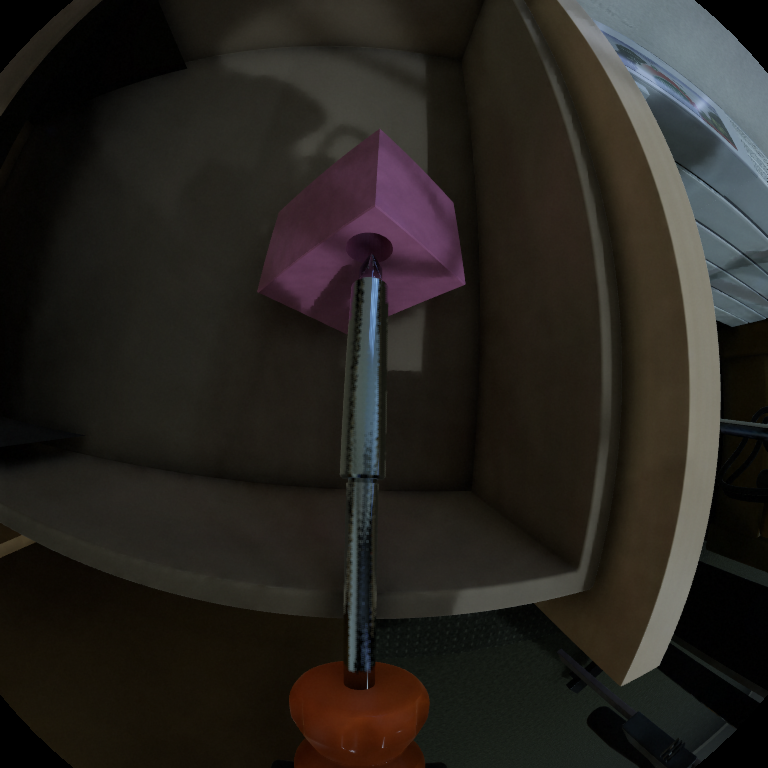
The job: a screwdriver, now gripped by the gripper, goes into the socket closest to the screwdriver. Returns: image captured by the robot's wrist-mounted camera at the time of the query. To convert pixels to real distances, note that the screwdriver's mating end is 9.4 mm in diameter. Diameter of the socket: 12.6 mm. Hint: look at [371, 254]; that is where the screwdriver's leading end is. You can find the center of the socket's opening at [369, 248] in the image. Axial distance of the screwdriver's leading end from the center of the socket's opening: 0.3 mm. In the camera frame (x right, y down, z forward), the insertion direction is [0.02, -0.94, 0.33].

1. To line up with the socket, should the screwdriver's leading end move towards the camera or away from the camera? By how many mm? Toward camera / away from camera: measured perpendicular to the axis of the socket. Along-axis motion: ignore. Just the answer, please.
2.1 mm towards
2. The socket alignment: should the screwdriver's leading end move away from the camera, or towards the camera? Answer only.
towards
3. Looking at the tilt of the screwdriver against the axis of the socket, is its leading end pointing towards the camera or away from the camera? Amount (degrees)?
1 deg away
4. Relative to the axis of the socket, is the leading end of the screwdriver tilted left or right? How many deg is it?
0 deg
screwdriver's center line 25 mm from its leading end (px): [367, 335]
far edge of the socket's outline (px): [368, 263]
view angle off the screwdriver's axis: 48 deg
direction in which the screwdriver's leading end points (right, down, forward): [0.02, -0.94, 0.34]
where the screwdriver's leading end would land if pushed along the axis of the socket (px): [371, 254]
